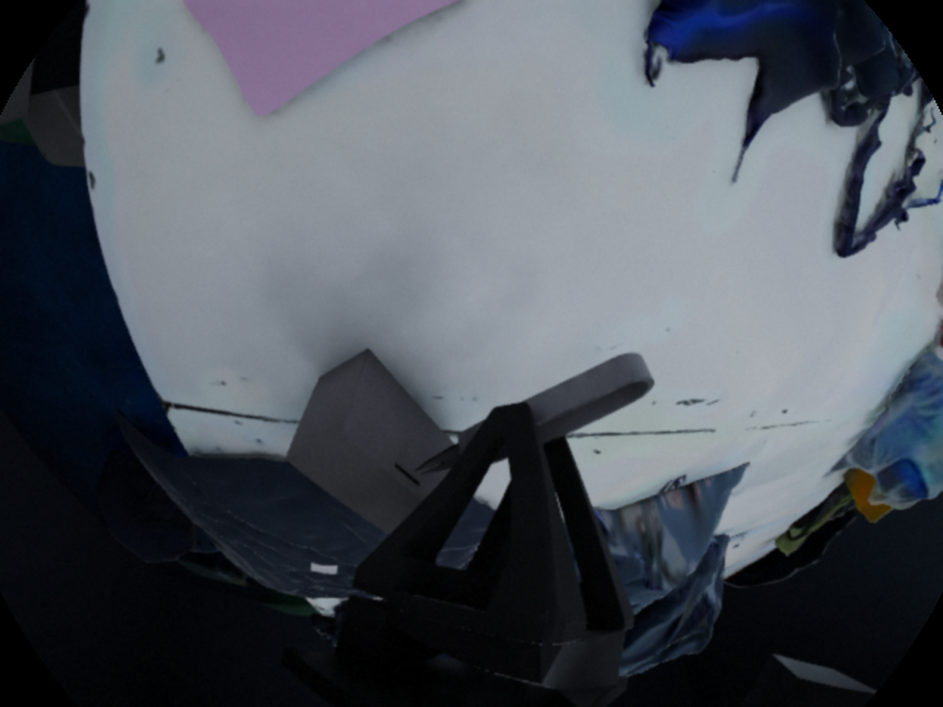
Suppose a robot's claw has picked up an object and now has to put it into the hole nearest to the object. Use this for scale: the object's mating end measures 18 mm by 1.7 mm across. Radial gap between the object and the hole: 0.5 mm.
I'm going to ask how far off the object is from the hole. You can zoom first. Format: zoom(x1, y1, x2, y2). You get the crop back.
zoom(350, 400, 500, 550)
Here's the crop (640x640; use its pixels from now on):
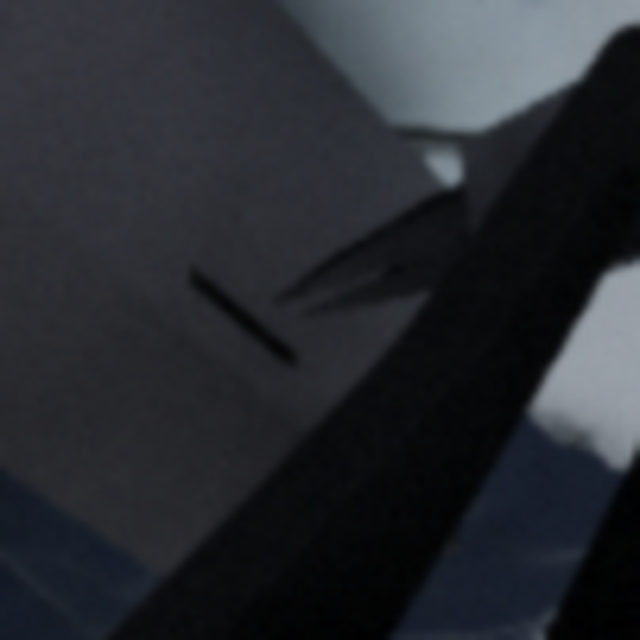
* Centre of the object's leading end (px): (283, 311)
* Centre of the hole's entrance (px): (245, 320)
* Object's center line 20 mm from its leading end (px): (432, 253)
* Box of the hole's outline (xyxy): [189, 266, 296, 371]
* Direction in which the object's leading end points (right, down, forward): [-0.81, 0.45, 0.38]
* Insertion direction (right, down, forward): [-0.87, 0.43, 0.25]
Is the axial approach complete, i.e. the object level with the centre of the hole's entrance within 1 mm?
No
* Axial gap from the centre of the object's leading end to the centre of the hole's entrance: 4.9 mm
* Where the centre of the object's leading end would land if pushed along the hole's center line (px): (245, 325)
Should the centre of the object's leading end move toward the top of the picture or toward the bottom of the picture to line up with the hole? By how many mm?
Up, 0.5 mm
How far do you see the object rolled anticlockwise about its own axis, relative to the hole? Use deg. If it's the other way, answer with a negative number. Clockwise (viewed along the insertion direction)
15.0
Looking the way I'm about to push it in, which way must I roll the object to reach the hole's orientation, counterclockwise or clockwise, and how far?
Clockwise, 15.0°.
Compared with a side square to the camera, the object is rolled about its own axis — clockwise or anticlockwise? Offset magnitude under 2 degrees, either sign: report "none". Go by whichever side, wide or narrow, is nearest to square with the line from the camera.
Clockwise
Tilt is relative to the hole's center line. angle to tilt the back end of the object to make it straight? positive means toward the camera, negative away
-8.6°
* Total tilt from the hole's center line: 8.6 degrees
